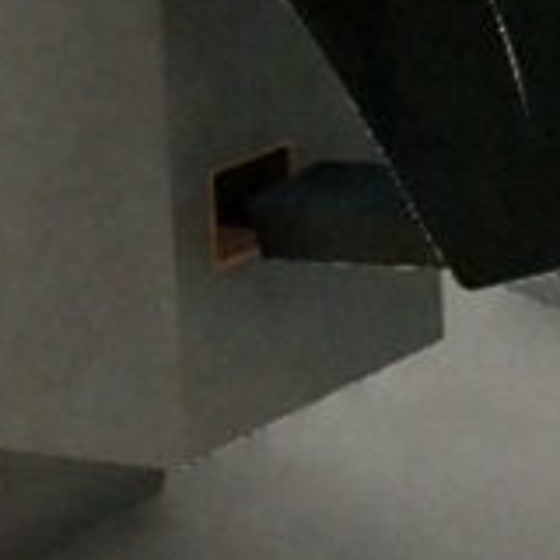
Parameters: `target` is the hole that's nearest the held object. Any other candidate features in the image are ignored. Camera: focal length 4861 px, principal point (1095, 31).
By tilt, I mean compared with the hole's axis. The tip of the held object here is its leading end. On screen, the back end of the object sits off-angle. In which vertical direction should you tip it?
Down

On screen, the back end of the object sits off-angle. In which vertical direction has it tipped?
Up

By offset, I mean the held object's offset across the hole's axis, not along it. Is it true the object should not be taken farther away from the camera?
No

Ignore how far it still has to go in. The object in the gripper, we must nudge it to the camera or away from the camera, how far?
Away from the camera, 2 mm.

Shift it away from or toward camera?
Away

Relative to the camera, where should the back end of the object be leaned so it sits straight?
Away from the camera

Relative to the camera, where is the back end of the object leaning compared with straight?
Toward the camera

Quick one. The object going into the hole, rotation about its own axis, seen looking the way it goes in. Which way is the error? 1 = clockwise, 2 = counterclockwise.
2
